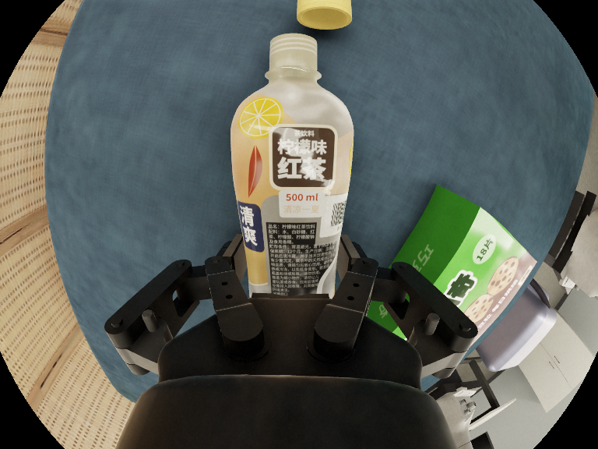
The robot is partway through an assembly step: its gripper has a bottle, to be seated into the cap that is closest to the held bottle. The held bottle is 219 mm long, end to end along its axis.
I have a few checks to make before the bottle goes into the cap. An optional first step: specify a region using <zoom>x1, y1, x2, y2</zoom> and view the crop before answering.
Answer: <zoom>150, 0, 430, 280</zoom>
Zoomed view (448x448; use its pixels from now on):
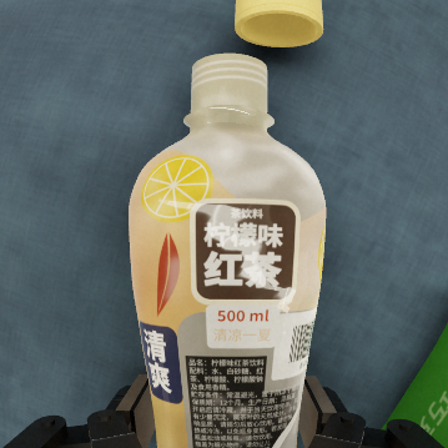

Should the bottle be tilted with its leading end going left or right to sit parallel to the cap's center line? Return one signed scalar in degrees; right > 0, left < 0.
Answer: 0

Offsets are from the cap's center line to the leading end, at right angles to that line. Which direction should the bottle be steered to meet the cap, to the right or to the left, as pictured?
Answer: It should be steered to the right.

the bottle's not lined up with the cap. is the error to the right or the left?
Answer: to the left

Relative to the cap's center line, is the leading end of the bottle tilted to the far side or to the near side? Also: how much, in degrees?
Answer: Far side, 4 deg

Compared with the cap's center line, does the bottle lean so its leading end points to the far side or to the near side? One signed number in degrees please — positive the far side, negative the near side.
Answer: 4
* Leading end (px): (229, 69)
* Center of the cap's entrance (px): (279, 30)
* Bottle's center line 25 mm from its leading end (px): (228, 132)
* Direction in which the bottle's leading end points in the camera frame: [0.01, -0.94, -0.34]
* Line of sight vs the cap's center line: 61 deg
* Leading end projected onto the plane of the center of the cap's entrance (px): (230, 31)
